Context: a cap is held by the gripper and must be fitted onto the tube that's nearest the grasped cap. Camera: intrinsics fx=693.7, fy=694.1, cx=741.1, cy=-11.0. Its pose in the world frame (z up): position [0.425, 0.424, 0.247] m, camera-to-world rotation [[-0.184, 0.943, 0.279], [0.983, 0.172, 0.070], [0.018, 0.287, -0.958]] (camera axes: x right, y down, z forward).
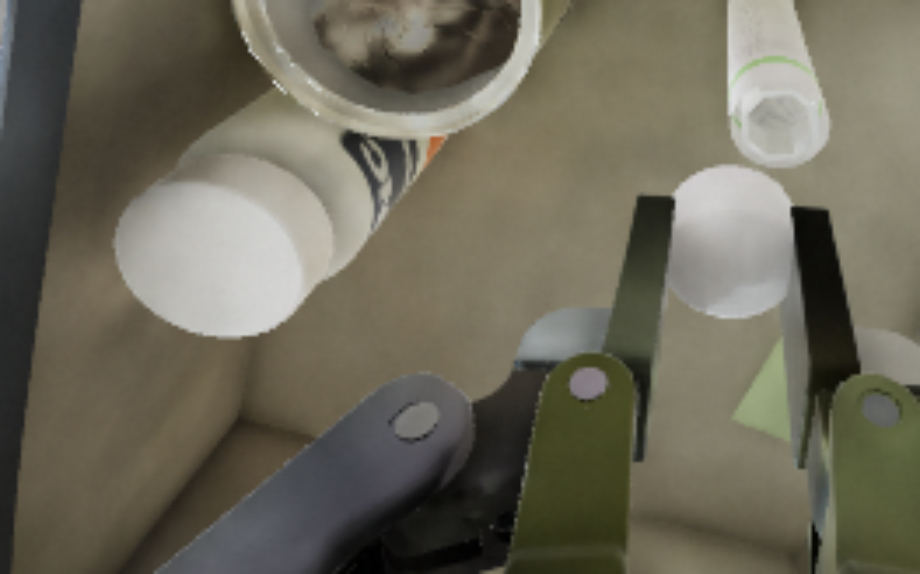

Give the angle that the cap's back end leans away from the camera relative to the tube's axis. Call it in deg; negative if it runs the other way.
-0.6
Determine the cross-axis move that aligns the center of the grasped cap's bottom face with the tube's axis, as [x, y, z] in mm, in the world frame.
[-5.3, 11.1, 0.0]
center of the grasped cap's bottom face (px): [730, 219]
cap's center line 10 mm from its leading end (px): [731, 252]
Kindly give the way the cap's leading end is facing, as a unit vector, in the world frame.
[0.01, -0.01, -1.00]
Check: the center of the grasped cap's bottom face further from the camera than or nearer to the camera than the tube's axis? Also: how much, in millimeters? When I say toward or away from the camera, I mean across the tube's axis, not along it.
2 mm further
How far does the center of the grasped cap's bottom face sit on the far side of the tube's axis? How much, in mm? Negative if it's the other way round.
2
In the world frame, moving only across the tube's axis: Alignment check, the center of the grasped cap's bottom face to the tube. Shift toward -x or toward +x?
-x
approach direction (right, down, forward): [-0.02, -0.29, 0.96]
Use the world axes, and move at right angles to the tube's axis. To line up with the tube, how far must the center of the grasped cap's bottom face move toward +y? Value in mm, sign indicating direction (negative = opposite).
11
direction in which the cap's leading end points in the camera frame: [-0.03, -0.27, 0.96]
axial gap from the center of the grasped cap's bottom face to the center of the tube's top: 32 mm
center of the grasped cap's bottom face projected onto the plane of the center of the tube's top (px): [730, 138]
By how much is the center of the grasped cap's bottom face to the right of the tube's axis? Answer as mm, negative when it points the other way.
-12
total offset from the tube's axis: 12 mm
